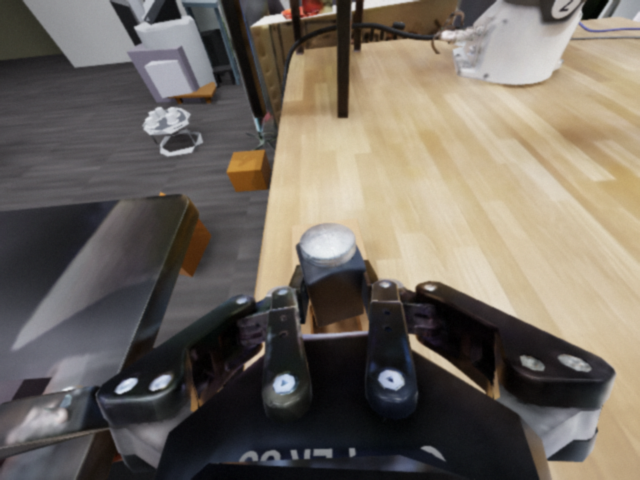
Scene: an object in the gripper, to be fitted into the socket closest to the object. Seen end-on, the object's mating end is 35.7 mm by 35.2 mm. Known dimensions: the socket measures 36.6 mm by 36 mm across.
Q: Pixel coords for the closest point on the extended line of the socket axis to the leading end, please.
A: (335, 324)

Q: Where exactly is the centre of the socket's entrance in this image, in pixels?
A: (335, 326)

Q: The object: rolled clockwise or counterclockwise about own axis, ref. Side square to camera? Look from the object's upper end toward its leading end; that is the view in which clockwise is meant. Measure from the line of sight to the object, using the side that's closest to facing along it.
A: counterclockwise

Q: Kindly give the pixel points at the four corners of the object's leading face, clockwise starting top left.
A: (306, 288), (347, 276), (365, 314), (317, 329)

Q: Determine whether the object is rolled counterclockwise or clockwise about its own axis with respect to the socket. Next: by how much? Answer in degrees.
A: counterclockwise, 11°

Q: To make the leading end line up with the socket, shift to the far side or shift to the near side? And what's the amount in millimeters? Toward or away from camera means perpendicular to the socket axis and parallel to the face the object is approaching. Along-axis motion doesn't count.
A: near side, 17.9 mm

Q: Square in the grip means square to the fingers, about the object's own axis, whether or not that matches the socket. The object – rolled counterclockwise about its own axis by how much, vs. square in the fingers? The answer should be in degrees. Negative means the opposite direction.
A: 15

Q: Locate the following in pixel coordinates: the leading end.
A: (334, 300)

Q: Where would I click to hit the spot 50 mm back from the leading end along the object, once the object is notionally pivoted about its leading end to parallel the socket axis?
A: (331, 267)

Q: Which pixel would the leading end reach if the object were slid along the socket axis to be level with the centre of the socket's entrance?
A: (334, 302)

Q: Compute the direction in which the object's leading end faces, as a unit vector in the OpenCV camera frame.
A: [0.09, 0.71, 0.70]

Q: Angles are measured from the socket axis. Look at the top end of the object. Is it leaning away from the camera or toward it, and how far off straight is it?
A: Away from the camera, 9 degrees

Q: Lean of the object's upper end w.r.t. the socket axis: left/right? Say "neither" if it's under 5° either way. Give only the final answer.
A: neither

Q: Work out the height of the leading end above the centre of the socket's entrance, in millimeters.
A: 3.5 mm

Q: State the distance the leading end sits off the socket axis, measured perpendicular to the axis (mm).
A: 17.9 mm
